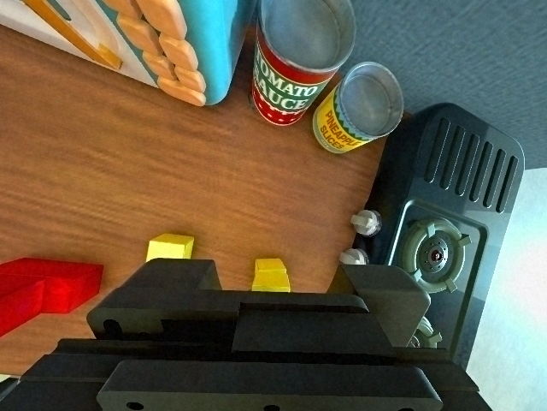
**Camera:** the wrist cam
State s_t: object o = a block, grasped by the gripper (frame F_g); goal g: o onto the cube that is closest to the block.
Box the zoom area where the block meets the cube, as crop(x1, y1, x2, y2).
crop(220, 250, 320, 350)
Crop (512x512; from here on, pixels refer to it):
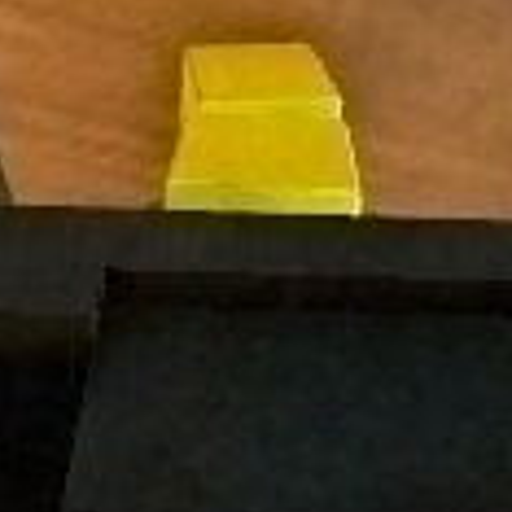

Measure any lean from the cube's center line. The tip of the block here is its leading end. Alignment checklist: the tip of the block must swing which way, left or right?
left

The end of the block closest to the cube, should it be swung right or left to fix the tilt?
It should be swung left.

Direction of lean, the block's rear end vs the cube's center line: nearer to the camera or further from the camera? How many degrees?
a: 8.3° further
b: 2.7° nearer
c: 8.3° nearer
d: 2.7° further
c

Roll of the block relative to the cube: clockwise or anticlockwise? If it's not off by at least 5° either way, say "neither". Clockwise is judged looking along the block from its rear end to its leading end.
neither

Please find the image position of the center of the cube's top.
[268, 173]

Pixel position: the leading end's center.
[260, 193]

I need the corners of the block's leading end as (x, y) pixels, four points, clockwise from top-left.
[182, 111], [346, 118], [340, 275], [174, 269]

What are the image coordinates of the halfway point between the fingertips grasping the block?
[253, 221]

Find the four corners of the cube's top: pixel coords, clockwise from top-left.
[196, 101], [343, 94], [337, 242], [190, 254]

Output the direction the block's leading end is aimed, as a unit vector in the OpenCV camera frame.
[-0.01, 0.04, 1.00]

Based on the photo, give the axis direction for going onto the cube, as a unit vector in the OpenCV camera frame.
[-0.20, -0.05, 0.98]

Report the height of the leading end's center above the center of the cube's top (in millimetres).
6.0

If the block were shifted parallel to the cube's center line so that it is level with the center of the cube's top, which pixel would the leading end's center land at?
[255, 176]

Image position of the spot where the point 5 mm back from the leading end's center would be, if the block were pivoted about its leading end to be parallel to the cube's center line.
[265, 208]
